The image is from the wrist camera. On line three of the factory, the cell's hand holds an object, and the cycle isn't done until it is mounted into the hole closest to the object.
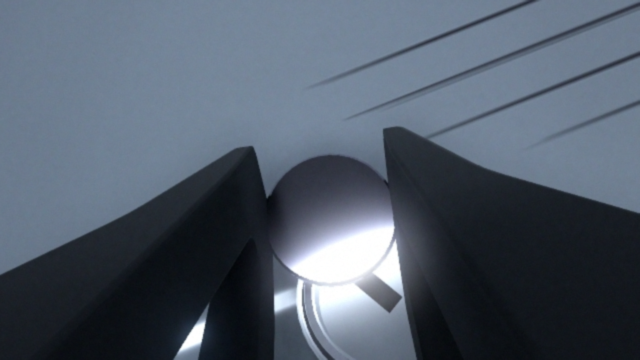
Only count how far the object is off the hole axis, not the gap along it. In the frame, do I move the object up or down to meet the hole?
down

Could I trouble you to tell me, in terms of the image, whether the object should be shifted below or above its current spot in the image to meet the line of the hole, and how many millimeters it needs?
Below, 10 mm

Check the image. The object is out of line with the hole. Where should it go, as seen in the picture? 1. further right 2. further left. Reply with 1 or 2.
1

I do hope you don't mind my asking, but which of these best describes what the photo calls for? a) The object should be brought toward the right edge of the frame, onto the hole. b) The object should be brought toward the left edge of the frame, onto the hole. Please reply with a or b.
a

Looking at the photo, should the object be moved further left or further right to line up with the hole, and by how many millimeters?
Further right, 8 mm
